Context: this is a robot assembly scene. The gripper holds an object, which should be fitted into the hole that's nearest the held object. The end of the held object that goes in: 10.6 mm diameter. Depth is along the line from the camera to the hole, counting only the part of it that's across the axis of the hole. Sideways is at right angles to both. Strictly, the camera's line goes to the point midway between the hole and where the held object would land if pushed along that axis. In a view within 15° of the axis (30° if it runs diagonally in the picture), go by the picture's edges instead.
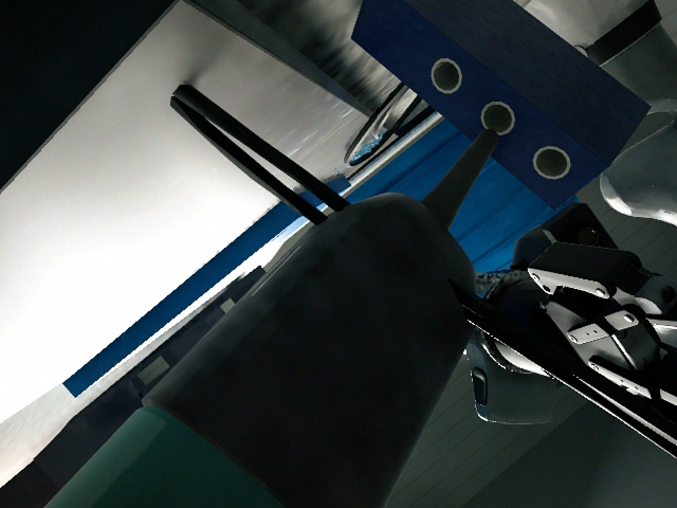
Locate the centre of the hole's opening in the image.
[497, 118]
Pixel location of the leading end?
[489, 137]
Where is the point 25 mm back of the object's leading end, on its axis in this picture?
[464, 171]
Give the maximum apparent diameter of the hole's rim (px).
30
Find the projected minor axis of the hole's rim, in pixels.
27
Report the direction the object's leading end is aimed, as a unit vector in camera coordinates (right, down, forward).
[0.54, -0.64, 0.55]
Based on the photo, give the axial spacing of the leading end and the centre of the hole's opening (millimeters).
3.2
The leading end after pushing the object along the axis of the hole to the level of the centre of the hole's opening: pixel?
[492, 134]
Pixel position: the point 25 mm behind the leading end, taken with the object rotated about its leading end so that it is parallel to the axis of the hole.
[456, 167]
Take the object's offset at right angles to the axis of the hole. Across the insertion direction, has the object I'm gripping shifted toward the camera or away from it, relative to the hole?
It has shifted away from the camera.
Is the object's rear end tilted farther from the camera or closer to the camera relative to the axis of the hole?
closer
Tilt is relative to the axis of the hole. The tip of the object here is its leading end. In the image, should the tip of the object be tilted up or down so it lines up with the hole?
down
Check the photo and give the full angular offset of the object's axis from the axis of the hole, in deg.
7.6
